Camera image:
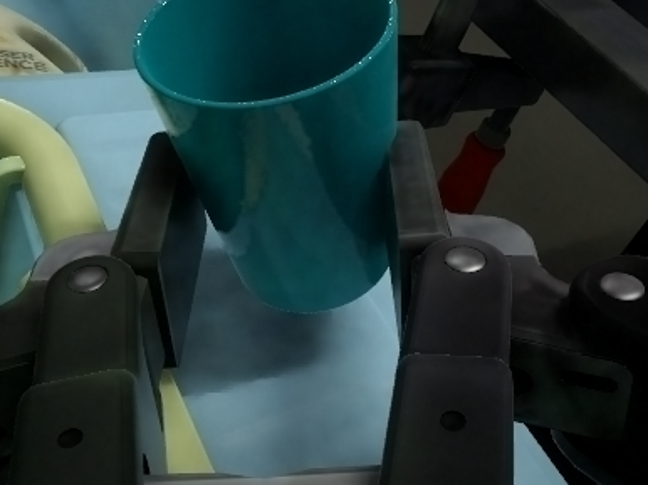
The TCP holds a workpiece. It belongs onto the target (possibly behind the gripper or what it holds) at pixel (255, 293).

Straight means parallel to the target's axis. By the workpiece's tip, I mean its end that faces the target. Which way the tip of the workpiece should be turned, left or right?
It should be turned to the left.

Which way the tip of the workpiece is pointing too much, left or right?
It points too much to the right.

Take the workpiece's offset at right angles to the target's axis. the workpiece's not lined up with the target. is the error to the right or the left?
to the right

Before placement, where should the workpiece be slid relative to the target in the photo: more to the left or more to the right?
It should be slid more to the left.

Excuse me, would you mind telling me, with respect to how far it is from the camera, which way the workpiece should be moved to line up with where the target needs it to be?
Nearer the camera

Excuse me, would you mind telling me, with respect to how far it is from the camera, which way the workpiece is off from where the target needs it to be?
Too far from the camera

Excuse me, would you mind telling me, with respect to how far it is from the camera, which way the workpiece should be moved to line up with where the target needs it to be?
Nearer the camera

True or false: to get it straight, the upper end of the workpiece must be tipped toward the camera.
False

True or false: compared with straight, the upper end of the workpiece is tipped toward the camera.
True

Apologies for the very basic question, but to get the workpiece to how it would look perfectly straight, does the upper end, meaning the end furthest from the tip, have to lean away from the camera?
Yes
